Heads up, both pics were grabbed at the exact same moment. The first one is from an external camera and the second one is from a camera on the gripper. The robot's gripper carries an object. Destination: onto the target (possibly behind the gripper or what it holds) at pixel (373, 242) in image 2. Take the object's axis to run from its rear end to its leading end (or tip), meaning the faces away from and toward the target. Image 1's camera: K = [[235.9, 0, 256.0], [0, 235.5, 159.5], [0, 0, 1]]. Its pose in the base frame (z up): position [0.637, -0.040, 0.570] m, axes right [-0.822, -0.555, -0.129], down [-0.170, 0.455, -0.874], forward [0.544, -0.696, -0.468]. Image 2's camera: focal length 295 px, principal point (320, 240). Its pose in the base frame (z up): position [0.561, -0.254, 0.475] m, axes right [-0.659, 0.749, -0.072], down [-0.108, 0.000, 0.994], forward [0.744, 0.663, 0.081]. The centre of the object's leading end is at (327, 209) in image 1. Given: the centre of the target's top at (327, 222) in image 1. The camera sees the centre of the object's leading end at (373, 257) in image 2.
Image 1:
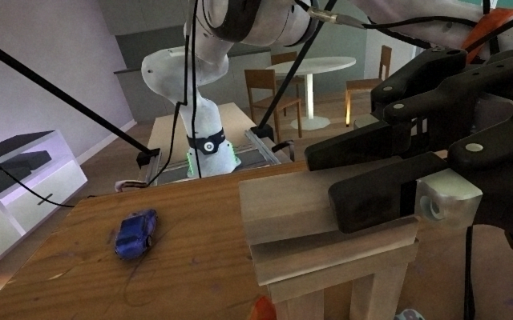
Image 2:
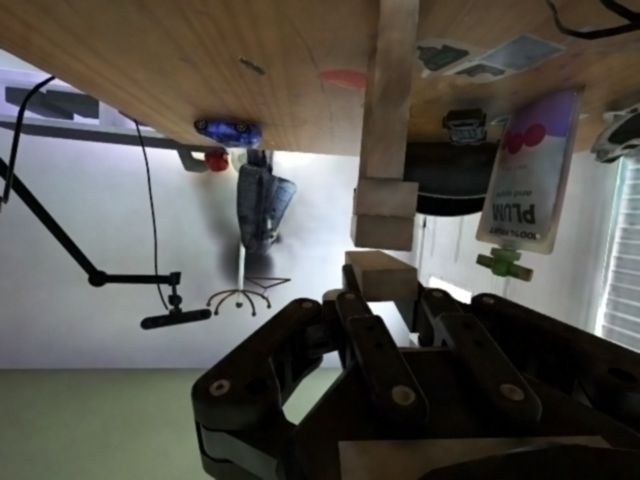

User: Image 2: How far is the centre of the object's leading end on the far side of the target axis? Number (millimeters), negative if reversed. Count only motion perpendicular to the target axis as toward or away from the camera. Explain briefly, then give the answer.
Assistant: Image 2: leading end at (373, 257), target at (373, 242)
Image 1: leading end at (327, 209), target at (327, 222)
Let g be the gap along the axis, d the offset away from image 2's camera, and s the offset to the right in image 2
s ≈ 0.4 mm
In image 2 it looks 8.4 mm out along the axis: 1.0 g - 0.08 d = 8.4
In image 1 it looks -0.1 mm across the axis (right is positive): -0.83 d + 0.55 s = -0.1
Solving: g = 8.4 mm, d = 0.4 mm
=> +0.4

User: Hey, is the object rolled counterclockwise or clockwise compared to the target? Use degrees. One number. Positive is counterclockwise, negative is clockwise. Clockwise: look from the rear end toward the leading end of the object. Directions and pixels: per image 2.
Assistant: -5

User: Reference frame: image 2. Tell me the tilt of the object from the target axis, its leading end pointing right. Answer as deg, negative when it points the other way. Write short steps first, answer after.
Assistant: Leading end at (373, 257)
10 mm back along its center line: (373, 275)
If it were straight, that would be at (371, 275)
The difference has a component of 1.9 px right
At about 1.79 px/mm, that's 1.9 / 1.79 = 1.1 mm
Its rear end leans asin(1.1 / 10) = 6° that way, so its leading end points left
=> -6

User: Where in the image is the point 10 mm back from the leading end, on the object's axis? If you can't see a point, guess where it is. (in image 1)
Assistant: (328, 192)

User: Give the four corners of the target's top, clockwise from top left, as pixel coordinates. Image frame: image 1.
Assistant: (243, 223), (383, 189), (421, 221), (253, 266)

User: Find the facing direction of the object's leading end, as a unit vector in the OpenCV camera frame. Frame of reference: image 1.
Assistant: [0.11, 0.82, 0.56]

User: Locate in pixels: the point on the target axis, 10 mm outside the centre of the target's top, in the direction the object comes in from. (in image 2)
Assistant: (372, 260)

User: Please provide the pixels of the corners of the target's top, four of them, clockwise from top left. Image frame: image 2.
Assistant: (349, 236), (386, 239), (413, 252), (353, 247)

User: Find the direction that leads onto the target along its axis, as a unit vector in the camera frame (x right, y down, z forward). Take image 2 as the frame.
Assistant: [0.07, -0.99, -0.08]

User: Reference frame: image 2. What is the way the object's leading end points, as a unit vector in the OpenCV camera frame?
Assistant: [-0.03, -1.00, -0.07]

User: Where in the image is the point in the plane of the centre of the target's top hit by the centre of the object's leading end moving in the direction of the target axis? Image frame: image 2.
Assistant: (374, 242)

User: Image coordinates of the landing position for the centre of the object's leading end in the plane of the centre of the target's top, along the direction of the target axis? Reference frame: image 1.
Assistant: (327, 223)
